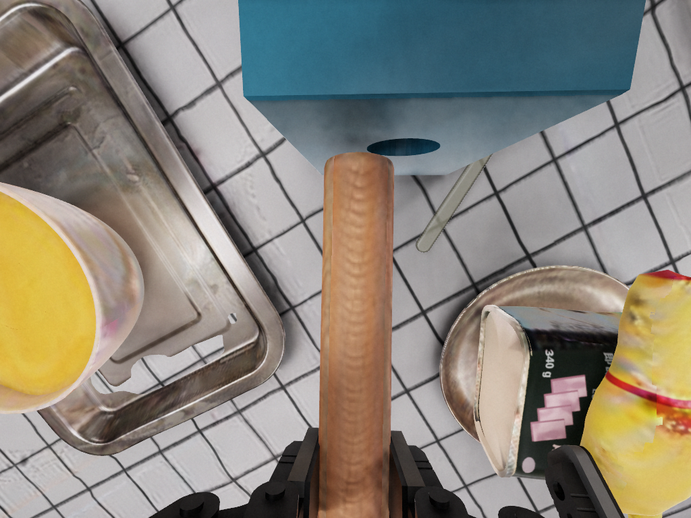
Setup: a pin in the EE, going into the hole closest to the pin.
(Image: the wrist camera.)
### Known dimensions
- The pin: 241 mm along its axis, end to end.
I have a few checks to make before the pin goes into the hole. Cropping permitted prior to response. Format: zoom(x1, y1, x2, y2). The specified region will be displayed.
zoom(200, 60, 590, 450)
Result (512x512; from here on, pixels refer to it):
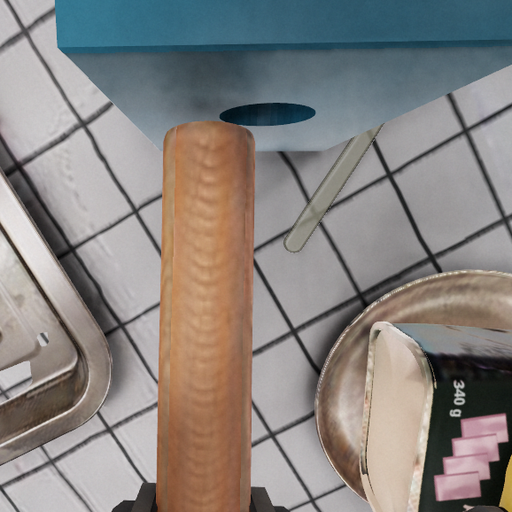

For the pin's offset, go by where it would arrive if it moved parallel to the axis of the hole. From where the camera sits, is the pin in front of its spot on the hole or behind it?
in front

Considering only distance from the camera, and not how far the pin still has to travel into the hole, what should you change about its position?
Move it farther from the camera

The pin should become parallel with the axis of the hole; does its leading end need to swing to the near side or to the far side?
Near side

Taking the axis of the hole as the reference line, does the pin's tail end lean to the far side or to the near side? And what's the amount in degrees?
9.4° to the near side

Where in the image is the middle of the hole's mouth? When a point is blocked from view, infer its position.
[266, 116]

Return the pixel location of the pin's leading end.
[209, 135]

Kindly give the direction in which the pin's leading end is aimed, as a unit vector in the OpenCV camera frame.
[0.02, -1.00, -0.01]

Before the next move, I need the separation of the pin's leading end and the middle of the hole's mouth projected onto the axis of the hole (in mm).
5.7

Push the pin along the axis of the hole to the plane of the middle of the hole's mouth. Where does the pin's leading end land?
[209, 114]

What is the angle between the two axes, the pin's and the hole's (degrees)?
9.4
